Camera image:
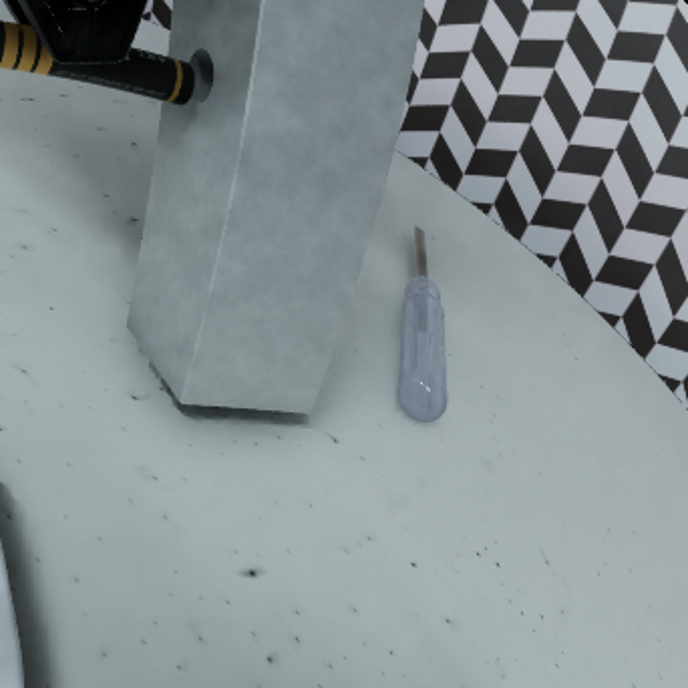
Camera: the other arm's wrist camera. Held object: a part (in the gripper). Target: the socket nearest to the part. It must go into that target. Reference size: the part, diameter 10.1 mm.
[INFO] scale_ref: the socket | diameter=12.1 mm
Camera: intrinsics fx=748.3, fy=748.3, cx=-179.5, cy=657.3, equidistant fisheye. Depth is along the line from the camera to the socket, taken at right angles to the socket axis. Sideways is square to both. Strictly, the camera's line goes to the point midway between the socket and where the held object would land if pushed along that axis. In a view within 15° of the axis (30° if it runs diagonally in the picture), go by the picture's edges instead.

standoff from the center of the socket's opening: 2.0 mm
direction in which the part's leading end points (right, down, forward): [1.00, 0.02, 0.03]
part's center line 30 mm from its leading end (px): (50, 53)
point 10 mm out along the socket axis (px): (156, 67)
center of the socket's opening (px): (199, 75)
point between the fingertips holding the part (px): (78, 54)
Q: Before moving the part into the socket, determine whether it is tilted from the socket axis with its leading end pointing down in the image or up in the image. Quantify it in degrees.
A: down, 5°
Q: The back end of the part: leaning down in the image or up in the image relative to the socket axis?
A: up
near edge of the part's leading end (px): (198, 87)
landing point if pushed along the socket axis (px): (196, 86)
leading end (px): (188, 85)
